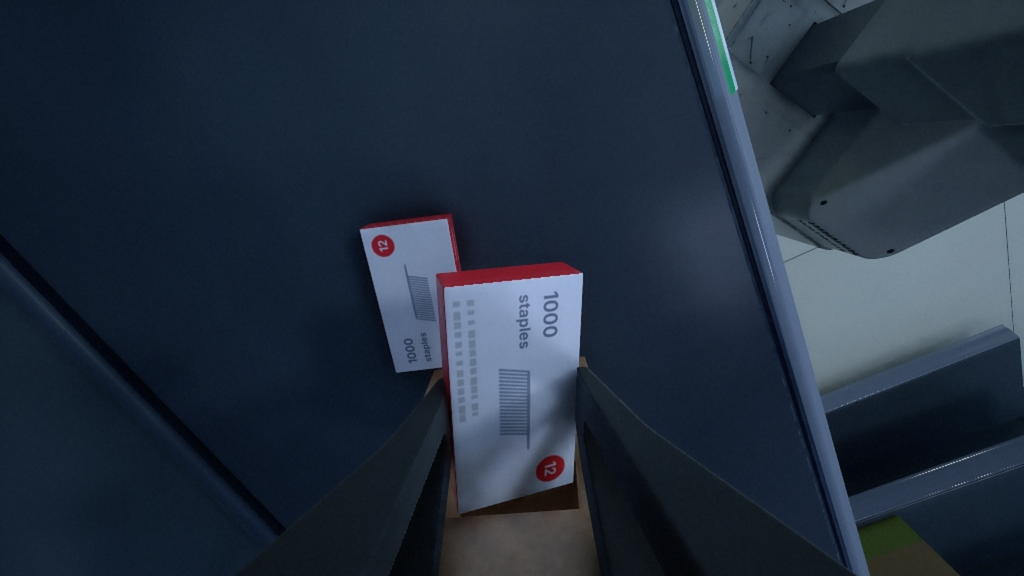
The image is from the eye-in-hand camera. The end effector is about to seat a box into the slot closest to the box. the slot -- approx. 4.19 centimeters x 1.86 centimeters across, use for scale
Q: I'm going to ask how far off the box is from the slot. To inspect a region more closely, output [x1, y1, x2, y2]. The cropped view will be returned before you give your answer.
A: [230, 146, 660, 576]
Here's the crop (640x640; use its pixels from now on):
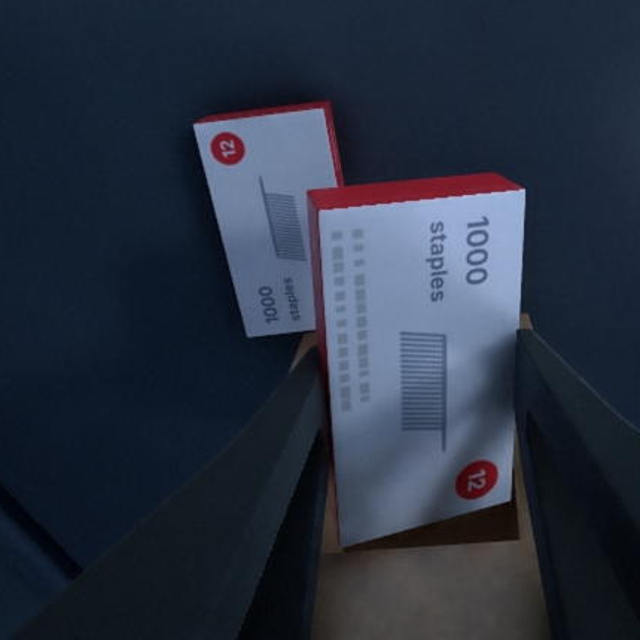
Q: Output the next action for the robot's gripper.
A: Swing the box's back end 6° to the left, pivoting on its leading end. Twist it 20° clockwise, as seen from its back end. Then guide it straight in.
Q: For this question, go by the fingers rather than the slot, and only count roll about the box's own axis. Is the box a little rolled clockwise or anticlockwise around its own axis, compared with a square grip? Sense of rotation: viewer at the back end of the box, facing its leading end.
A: Anticlockwise
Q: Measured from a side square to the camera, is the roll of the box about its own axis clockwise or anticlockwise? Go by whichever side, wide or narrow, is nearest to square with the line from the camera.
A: Anticlockwise
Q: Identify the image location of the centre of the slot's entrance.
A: (419, 508)
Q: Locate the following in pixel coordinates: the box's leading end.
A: (419, 501)
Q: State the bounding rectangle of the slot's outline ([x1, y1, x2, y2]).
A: [313, 467, 526, 554]
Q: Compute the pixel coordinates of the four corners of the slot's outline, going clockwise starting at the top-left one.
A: (329, 481), (514, 467), (526, 539), (313, 554)
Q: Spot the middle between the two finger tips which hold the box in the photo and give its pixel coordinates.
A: (421, 360)
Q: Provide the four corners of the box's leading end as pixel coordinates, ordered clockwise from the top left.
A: (327, 500), (485, 460), (511, 501), (339, 550)
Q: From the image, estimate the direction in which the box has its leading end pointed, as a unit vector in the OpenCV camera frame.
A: [0.01, 0.95, 0.30]
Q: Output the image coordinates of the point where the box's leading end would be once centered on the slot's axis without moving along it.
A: (418, 500)
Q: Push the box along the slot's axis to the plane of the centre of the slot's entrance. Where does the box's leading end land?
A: (420, 508)
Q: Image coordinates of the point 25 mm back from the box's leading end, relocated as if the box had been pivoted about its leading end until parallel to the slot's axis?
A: (404, 401)
